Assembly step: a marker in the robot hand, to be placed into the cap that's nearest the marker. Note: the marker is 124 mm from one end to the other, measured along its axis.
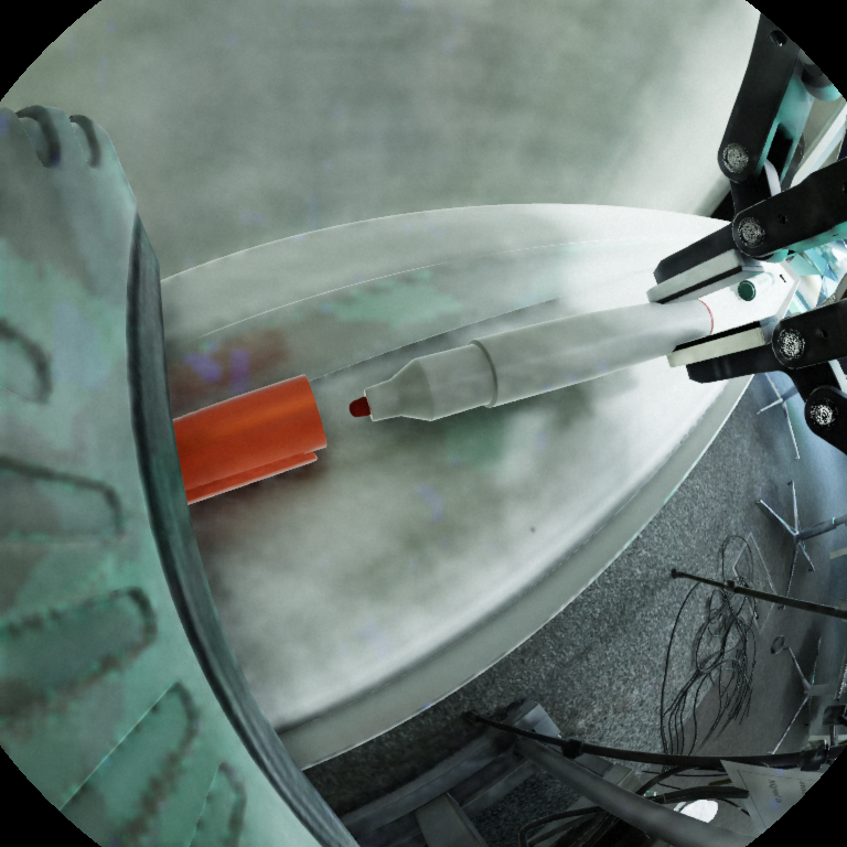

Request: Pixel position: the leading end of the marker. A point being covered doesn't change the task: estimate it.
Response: [349, 410]
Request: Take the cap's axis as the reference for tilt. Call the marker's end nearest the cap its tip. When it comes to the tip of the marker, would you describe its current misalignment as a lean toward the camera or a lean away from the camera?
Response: Away
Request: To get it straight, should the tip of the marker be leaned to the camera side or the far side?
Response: Lean it 8° to the camera side.
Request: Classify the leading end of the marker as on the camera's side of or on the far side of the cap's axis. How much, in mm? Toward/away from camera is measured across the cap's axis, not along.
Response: Can't tell exactly from this view: probably between 6 mm to the camera's side and 6 mm to the far side. A closer look or another angle would help.
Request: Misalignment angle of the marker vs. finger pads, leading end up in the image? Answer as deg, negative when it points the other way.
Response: 0
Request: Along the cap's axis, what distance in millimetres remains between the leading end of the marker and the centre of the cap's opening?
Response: 7 mm
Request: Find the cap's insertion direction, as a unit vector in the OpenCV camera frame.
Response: [-0.89, 0.30, -0.35]
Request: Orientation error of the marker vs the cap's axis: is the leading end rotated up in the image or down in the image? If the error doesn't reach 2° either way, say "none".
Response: none
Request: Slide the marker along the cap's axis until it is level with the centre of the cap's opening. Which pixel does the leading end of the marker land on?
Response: [318, 420]
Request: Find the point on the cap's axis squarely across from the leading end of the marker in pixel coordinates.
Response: [344, 401]
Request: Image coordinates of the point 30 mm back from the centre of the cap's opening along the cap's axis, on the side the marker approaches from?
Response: [439, 373]
